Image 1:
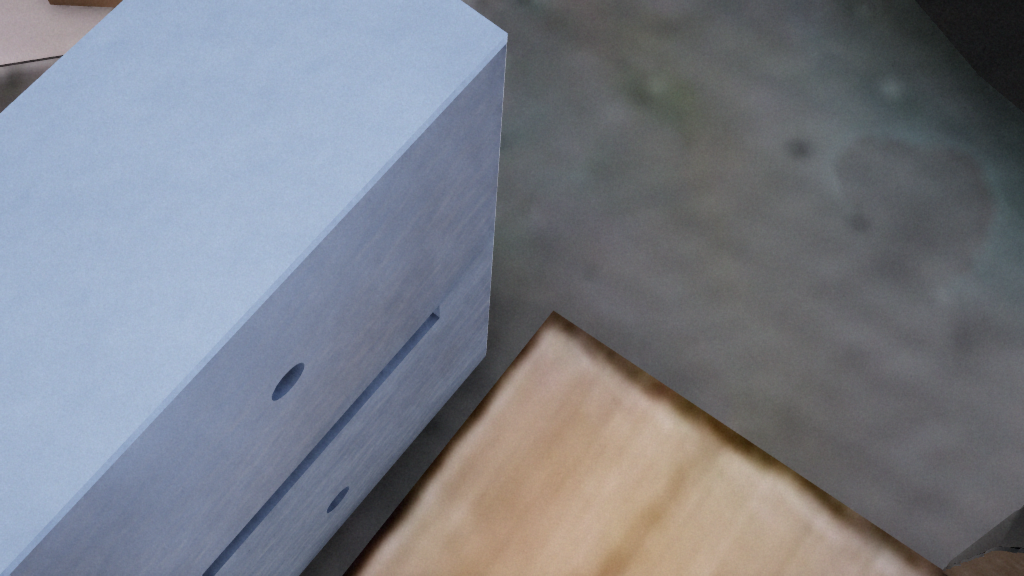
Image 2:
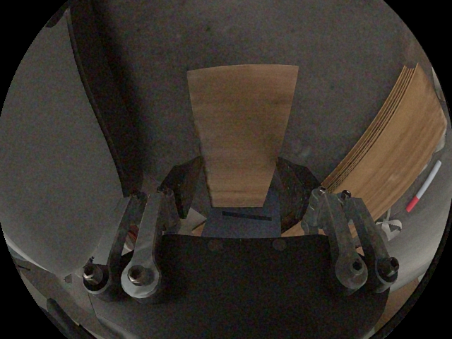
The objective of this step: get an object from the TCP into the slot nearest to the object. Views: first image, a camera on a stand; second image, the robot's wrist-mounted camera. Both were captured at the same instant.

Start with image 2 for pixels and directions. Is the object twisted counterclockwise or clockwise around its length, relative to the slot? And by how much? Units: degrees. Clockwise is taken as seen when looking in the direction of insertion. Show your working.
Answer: Across its leading end, its midline runs from (211, 206) to (261, 206)
Matched to the slot, that would run from (211, 202) to (262, 210)
So it's rolled about 9° counterclockwise
Answer: 9 deg counterclockwise
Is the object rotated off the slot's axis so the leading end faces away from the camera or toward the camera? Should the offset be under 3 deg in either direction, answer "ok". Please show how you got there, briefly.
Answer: If it were straight, the object would be seen about 43° from end-on
It's seen about 28° from end-on
Its back end leans 43 - 28 = 15° toward the camera, so its leading end points away from the camera
Answer: Away
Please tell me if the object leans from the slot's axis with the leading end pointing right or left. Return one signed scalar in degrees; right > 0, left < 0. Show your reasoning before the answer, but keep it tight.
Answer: Leading end at (236, 206)
50 mm back along its center line: (238, 182)
If it were straight, that would be at (238, 173)
The difference has a component of 1.2 px right
At about 1.01 px/mm, that's 1.2 / 1.01 = 1.2 mm
Its back end leans asin(1.2 / 50) = 1° that way, so its leading end points left
Answer: -1
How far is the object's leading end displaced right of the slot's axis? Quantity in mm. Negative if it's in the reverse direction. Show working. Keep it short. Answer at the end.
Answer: Leading end at (236, 206), slot at (246, 216)
Gap along the axis ≈ 17.5 mm
Pushed straight in, it lands at (236, 215)
Its miss has a component of 10.3 px left
Scale that way ≈ 0.77 px/mm
Offset = 10.3 / 0.77 = 13.4 mm
Answer: -13.4
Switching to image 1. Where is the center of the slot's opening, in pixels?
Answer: (317, 450)
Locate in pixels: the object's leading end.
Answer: (444, 452)
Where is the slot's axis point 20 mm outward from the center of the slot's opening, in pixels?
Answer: (405, 523)
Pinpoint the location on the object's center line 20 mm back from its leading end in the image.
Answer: (531, 520)
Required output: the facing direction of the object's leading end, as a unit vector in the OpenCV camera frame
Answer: [-0.75, -0.51, 0.43]
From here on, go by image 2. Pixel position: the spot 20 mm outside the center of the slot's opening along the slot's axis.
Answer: (247, 205)
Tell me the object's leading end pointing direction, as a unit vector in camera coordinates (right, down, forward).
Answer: [0.02, 0.66, 0.75]
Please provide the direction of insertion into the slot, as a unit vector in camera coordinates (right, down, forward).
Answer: [0.00, 0.83, 0.56]
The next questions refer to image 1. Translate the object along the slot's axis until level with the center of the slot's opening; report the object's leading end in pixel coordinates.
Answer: (366, 391)
